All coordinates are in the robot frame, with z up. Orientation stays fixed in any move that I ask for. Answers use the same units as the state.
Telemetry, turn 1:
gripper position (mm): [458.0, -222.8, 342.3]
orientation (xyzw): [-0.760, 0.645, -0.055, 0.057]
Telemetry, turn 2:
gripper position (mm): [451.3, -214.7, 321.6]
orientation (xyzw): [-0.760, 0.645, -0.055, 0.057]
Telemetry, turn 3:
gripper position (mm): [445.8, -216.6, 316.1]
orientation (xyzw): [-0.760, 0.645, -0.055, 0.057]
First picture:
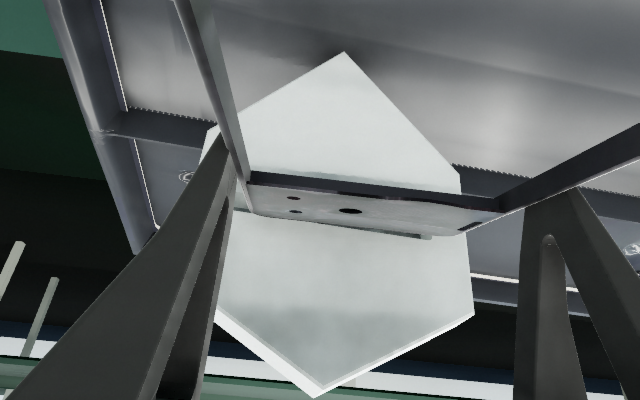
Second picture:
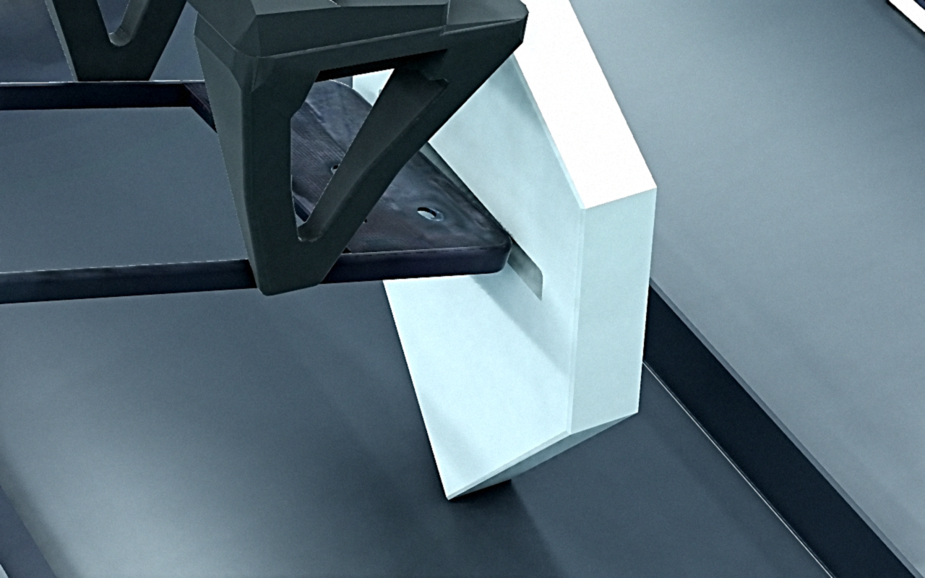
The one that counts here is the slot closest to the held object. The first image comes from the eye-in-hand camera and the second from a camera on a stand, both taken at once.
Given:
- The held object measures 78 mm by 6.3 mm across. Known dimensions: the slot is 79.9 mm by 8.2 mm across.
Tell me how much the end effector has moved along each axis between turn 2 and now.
[-5.5, -1.9, -5.5]
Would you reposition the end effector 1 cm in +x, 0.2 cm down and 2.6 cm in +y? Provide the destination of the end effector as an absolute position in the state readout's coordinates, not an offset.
[455.8, -190.6, 314.1]
